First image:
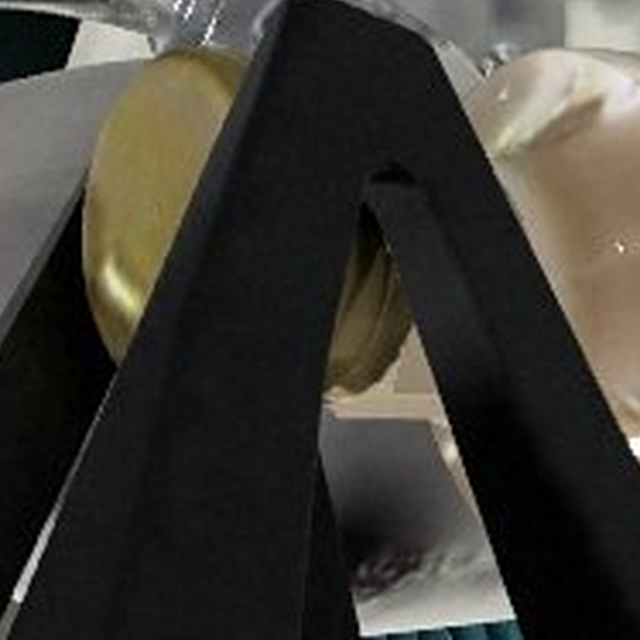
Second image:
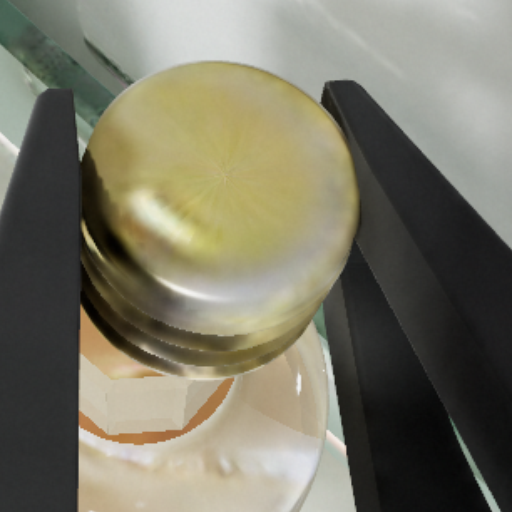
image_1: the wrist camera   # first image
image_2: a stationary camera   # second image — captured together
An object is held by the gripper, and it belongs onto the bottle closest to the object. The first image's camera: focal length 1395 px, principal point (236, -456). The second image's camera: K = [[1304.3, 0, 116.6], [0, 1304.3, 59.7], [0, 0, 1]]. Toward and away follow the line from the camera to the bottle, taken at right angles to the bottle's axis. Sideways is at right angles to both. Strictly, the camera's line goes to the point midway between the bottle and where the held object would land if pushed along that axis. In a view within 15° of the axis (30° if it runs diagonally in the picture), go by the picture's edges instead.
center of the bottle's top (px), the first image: (344, 281)
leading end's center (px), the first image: (326, 227)
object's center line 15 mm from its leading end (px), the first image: (184, 215)
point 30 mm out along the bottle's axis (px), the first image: (39, 261)
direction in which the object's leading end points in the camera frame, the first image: [0.81, 0.31, 0.50]
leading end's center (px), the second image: (197, 252)
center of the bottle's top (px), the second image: (138, 298)
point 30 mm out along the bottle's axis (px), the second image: (141, 163)
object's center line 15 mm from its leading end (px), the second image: (217, 189)
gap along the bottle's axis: 6 mm
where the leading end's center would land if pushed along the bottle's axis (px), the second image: (194, 274)
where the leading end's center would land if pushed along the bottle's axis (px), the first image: (378, 231)

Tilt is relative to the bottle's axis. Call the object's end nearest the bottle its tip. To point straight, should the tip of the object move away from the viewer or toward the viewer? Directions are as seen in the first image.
toward

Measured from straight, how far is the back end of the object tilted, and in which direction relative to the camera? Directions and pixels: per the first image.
4°, toward the camera

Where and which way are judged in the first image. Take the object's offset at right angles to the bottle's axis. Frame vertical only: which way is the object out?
Toward the top

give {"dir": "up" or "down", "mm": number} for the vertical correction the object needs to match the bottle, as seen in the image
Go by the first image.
{"dir": "down", "mm": 4}

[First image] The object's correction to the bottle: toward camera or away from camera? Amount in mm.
Away from camera, 5 mm.

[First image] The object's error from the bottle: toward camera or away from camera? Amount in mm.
Toward camera, 5 mm.
